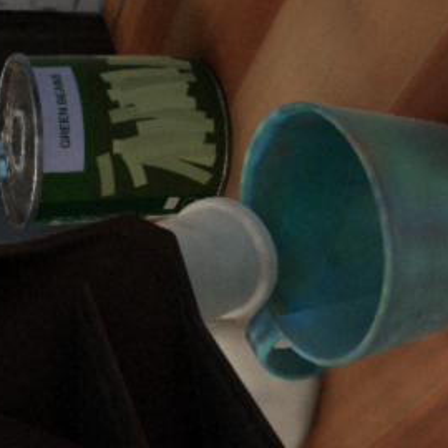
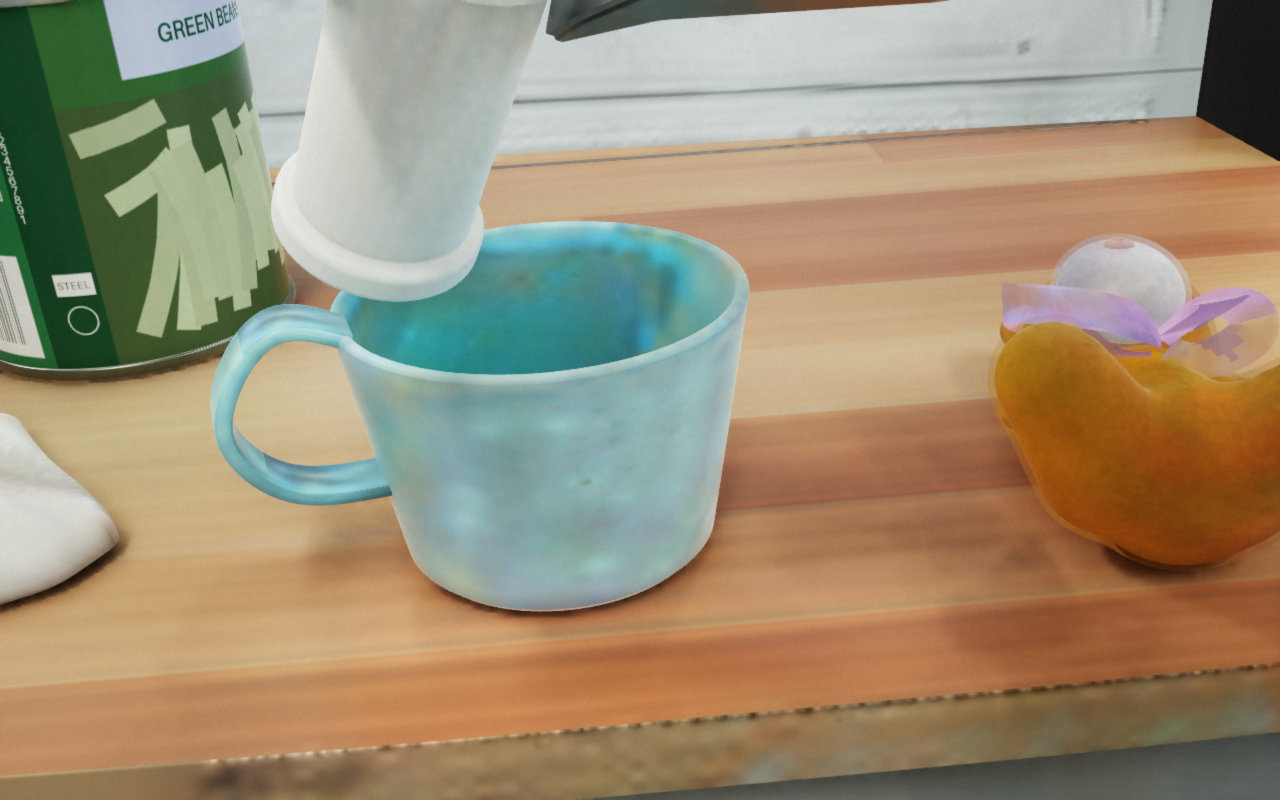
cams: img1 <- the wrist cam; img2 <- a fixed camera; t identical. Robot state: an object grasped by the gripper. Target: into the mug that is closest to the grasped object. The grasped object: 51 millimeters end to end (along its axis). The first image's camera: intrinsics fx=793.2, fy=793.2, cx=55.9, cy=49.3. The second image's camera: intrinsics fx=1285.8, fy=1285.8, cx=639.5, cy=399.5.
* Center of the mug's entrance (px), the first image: (301, 229)
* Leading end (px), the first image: (225, 255)
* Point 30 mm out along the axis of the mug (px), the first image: (181, 238)
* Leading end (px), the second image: (376, 228)
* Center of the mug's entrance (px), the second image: (539, 288)
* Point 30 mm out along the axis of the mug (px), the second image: (519, 74)
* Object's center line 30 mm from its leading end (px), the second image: (421, 58)
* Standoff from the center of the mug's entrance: 7.9 mm
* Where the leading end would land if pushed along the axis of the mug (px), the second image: (384, 280)
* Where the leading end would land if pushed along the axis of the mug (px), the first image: (253, 252)

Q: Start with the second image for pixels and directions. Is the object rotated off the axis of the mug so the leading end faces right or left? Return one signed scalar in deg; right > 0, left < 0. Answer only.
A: -18

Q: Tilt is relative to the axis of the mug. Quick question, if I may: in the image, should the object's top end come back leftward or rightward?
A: It should come back 18° leftward.

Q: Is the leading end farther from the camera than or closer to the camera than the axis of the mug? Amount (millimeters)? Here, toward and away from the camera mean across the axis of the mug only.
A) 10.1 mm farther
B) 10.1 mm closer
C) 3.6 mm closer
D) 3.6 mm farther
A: A

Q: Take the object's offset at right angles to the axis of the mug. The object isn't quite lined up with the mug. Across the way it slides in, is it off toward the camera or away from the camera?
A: away

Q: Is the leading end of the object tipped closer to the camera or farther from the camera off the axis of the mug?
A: Farther

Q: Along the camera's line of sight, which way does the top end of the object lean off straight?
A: Toward the camera

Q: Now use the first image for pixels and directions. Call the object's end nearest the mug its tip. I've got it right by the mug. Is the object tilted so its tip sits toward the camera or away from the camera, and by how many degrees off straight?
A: Tip away from the camera, 30°

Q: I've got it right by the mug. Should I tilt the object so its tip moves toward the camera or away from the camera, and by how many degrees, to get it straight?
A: Tip toward the camera, 30°
